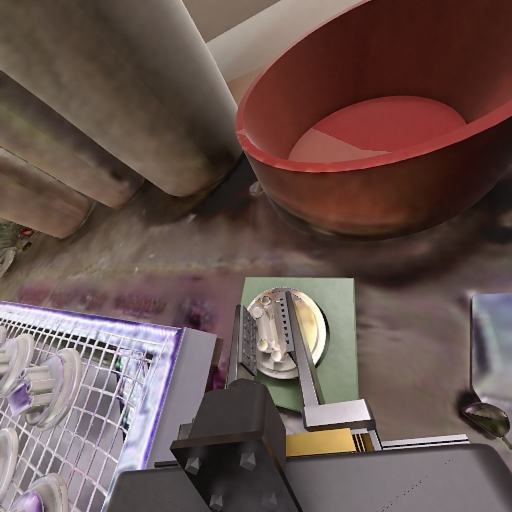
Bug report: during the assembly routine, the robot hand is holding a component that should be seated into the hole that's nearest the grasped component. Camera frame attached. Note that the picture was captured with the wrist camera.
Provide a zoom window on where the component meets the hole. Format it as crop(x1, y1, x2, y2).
crop(200, 250, 380, 430)
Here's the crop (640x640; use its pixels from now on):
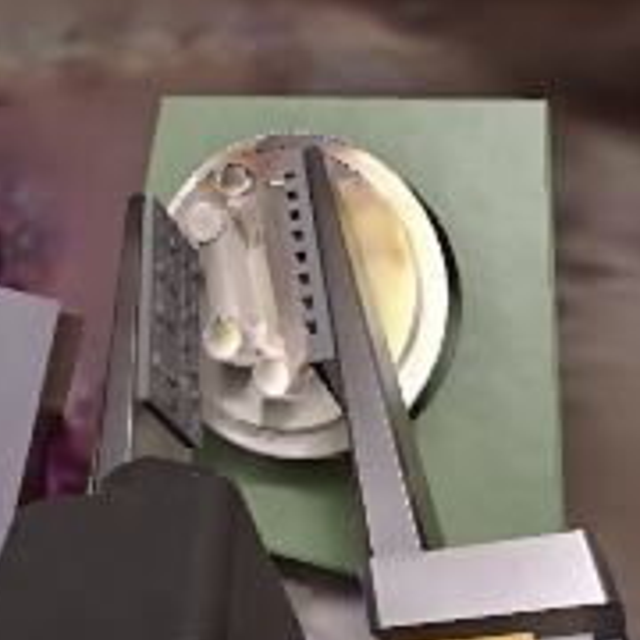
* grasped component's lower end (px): (290, 283)
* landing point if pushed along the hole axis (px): (308, 292)
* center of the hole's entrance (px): (307, 288)
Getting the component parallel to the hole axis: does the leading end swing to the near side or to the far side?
near side
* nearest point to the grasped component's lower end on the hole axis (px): (289, 279)
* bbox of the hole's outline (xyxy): [174, 147, 461, 458]
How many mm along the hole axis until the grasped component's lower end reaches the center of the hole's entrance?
Can't tell exactly from this far: roughly 12 to 32 mm. A closer look would help.
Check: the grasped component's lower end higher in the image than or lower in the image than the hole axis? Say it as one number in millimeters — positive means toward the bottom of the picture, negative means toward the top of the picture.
0.8
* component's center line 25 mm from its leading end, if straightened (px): (253, 264)
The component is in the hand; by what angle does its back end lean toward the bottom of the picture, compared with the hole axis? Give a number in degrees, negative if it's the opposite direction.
1
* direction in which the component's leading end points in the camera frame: [0.34, 0.41, 0.85]
